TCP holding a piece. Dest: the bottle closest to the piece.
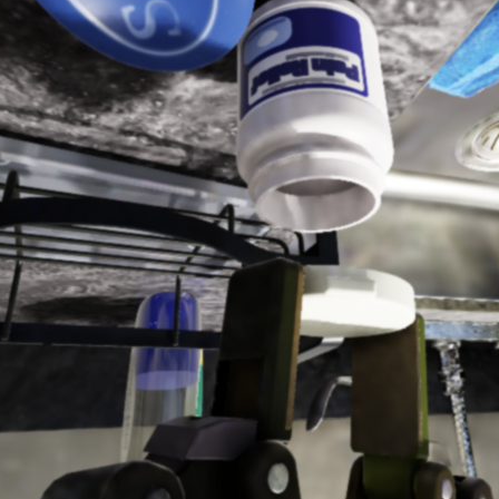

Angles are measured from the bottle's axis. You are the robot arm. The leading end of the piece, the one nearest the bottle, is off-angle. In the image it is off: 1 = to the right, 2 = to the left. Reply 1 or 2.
1
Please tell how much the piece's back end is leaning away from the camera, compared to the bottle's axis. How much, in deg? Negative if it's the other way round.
0
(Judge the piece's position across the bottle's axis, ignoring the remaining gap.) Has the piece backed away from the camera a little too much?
No
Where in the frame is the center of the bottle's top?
(318, 207)
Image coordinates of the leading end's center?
(330, 292)
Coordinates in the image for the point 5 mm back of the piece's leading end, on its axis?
(330, 310)
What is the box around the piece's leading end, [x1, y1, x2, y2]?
[249, 264, 413, 312]
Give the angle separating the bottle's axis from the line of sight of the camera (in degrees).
64°
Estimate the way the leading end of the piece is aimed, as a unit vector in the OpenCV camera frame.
[0.03, -0.91, 0.41]
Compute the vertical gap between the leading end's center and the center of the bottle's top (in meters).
0.0275 m
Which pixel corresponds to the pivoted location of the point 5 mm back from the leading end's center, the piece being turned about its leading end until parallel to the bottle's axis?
(332, 310)
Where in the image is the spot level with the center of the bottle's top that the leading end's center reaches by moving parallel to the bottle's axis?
(323, 200)
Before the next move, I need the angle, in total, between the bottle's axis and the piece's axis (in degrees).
5°
